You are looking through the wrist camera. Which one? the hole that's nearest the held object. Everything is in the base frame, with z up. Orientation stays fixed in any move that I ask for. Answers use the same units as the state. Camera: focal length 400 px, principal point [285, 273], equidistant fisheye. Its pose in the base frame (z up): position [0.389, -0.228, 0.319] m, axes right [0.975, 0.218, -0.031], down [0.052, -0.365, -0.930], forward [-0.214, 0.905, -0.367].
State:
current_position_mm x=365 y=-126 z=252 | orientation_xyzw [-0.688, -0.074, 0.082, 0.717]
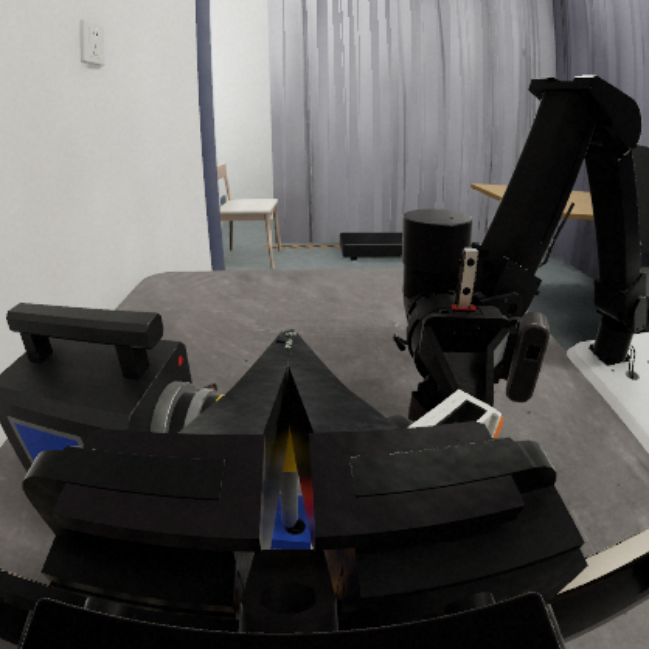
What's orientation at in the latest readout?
[-0.688, -0.074, 0.082, 0.717]
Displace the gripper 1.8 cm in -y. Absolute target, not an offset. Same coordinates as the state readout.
x=365 y=-144 z=252
